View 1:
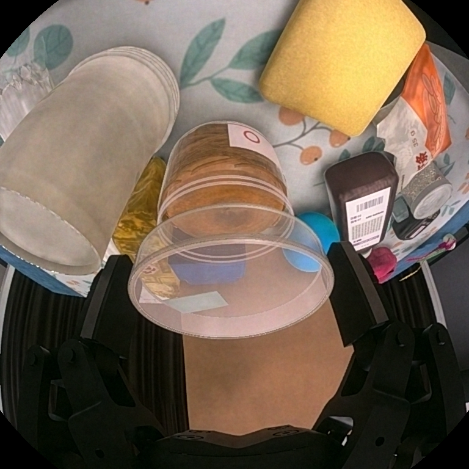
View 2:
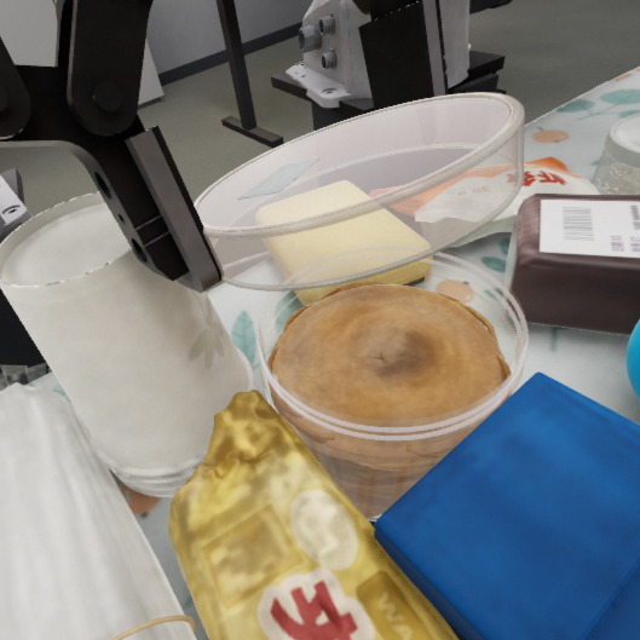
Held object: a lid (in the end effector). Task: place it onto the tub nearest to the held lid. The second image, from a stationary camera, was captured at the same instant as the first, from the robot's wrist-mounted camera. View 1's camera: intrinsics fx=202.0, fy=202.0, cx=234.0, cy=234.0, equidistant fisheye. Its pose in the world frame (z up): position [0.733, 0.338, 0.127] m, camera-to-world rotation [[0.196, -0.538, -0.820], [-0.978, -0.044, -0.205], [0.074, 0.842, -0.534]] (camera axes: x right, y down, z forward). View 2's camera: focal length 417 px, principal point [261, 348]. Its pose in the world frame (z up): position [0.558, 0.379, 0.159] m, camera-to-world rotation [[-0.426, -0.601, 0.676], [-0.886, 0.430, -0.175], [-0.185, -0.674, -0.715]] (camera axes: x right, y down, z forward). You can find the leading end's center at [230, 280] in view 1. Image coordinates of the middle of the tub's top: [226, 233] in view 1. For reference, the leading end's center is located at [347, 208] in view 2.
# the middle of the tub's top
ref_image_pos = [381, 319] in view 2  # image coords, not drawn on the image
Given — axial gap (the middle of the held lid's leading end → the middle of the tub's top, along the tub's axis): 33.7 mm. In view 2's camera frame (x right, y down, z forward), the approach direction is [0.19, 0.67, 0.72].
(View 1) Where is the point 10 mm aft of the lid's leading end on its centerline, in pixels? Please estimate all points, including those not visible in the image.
[232, 300]
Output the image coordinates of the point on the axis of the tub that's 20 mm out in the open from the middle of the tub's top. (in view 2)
[383, 268]
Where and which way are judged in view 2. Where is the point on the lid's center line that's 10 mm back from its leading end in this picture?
[339, 172]
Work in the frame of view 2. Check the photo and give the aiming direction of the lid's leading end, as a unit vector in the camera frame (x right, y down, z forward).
[0.33, 0.77, 0.55]
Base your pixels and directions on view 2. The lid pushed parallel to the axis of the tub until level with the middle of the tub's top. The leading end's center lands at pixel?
[350, 299]
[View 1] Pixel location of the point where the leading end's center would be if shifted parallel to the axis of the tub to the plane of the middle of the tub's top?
[226, 219]
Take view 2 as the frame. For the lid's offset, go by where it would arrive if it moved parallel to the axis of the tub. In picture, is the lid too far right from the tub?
No
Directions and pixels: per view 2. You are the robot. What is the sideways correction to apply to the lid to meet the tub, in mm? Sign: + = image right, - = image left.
+9.6 mm
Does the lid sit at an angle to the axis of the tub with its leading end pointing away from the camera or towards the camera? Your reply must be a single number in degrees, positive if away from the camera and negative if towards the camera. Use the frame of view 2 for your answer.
-9
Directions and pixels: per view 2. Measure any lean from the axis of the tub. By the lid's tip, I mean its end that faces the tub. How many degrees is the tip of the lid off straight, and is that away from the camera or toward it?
9°, toward the camera
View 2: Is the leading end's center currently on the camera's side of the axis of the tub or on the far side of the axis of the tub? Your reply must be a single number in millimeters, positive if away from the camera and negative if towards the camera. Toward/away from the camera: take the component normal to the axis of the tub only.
10.1
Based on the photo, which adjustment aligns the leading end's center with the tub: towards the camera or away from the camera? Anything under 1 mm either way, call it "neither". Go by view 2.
Towards
